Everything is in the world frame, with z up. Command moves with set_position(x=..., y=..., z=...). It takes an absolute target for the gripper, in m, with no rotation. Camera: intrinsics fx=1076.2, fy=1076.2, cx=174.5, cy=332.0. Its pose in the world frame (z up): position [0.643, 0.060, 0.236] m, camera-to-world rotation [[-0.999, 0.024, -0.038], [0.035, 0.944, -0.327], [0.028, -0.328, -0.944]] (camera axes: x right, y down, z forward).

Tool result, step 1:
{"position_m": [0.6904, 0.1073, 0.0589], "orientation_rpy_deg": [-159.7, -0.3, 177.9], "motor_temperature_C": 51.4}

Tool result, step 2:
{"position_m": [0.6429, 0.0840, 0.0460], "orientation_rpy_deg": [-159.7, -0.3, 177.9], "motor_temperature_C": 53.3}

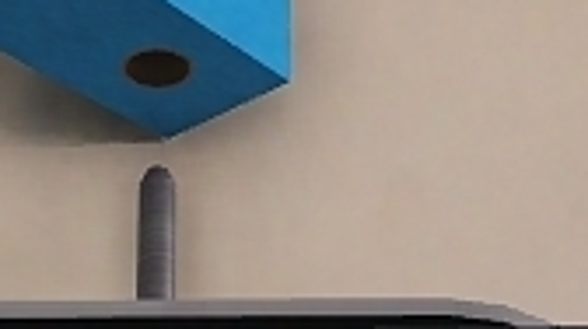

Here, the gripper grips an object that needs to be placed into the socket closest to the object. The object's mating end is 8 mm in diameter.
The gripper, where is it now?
[0.6429, 0.0840, 0.0460]
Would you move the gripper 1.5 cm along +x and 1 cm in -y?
set_position(x=0.6579, y=0.0740, z=0.0460)
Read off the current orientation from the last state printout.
[-159.7, -0.3, 177.9]
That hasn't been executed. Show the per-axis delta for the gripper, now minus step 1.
[-0.0475, -0.0233, -0.0129]
